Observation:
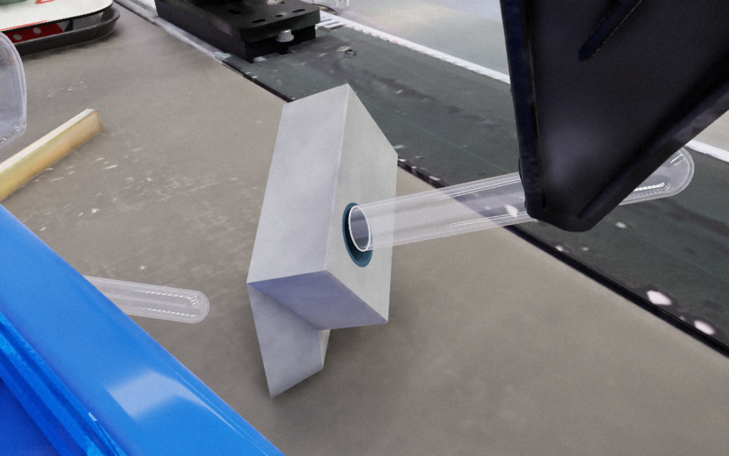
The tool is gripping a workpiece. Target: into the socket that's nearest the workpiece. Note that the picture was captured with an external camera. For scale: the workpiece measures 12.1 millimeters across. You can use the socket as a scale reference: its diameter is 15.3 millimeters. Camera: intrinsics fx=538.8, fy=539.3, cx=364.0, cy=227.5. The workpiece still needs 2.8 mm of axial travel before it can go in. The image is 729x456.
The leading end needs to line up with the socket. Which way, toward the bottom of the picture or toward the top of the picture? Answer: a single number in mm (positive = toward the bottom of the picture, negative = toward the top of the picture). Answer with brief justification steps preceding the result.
Leading end at [359, 228], socket at [358, 234]
Gap along the axis ≈ 2.8 mm
Pushed straight in, it lands at [350, 230]
Its miss has a component of 5.8 px toward the top of the picture
Scale that way ≈ 3.74 px/mm
Offset = 5.8 / 3.74 = 1.6 mm
So: 1.6

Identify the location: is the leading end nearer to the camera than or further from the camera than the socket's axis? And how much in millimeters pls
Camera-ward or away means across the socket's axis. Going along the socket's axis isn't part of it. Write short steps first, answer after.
Leading end at [359, 228], socket at [358, 234]
Gap along the axis ≈ 2.8 mm
Pushed straight in, it lands at [350, 230]
Its miss has a component of 7.4 px nearer to the camera
Scale that way ≈ 1.67 px/mm
Offset = 7.4 / 1.67 = 4.4 mm
So: nearer, 4.4 mm

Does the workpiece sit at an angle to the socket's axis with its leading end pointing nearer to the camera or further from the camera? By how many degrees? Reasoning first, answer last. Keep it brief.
If it were straight, the workpiece would be seen about 64° from end-on
It's seen about 65° from end-on
Its back end leans 65 - 64 = 1° further from the camera, so its leading end points nearer to the camera
So: nearer, 1°
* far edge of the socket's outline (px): [370, 232]
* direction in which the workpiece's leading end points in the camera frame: [-0.89, 0.17, 0.41]
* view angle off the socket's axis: 64°
